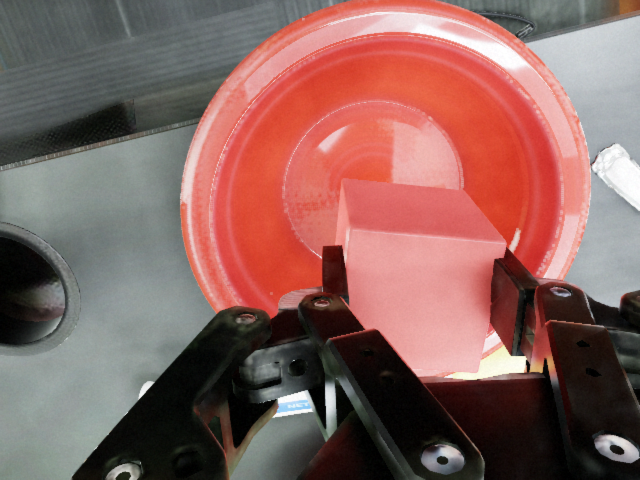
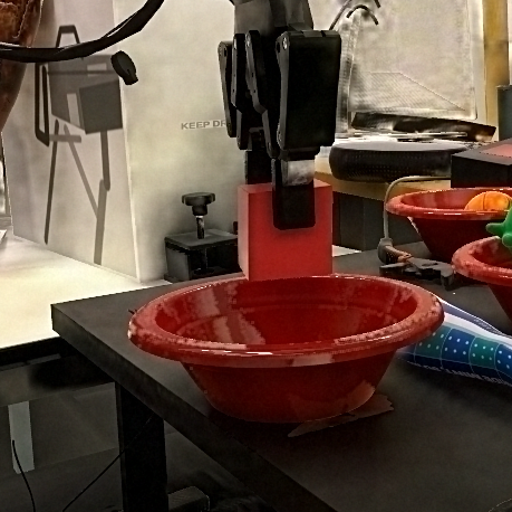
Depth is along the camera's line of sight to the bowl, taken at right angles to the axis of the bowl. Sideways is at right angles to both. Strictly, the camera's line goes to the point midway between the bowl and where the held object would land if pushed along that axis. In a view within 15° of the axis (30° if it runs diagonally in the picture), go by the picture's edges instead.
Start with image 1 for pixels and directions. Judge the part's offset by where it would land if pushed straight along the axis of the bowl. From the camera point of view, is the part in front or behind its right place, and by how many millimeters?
In front, 1 mm

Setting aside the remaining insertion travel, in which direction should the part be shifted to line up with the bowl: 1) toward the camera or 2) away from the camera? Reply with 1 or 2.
2

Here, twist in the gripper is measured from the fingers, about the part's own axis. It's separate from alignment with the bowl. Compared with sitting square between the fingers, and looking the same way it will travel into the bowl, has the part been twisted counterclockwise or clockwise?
clockwise

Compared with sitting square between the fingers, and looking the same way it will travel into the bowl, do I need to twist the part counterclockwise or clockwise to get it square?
counterclockwise

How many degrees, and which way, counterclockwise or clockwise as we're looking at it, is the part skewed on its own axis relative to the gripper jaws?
8 degrees clockwise

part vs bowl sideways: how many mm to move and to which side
1 mm, left

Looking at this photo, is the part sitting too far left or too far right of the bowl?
It's sitting too far right.
